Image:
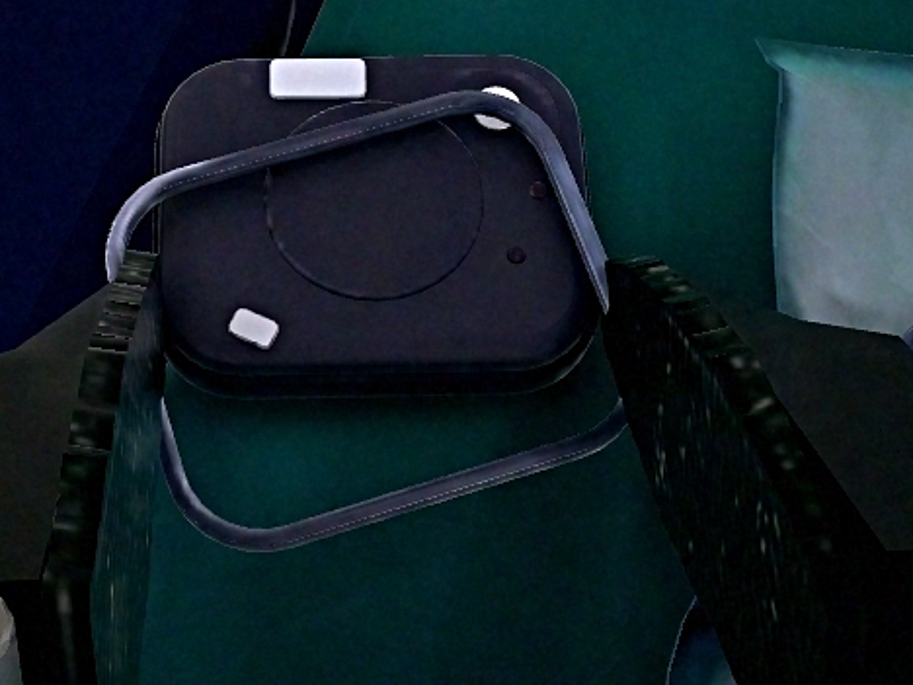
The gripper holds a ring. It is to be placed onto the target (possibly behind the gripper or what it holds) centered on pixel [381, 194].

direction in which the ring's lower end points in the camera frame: [0.01, 0.36, 0.93]
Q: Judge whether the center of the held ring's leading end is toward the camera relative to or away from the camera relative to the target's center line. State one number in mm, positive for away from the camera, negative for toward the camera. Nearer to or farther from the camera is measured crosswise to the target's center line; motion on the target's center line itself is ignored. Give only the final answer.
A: -12.3
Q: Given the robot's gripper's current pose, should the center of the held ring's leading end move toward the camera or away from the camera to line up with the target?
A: away
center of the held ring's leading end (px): (370, 313)
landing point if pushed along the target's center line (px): (370, 315)
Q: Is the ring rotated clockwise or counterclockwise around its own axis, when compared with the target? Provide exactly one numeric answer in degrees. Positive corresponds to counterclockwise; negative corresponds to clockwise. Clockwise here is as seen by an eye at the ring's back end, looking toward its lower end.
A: 19
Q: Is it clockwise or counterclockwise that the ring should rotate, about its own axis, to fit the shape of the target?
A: clockwise
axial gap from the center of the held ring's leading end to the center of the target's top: 0.6 mm
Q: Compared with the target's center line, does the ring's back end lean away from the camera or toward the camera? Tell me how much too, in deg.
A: toward, 1°
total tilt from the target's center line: 1°
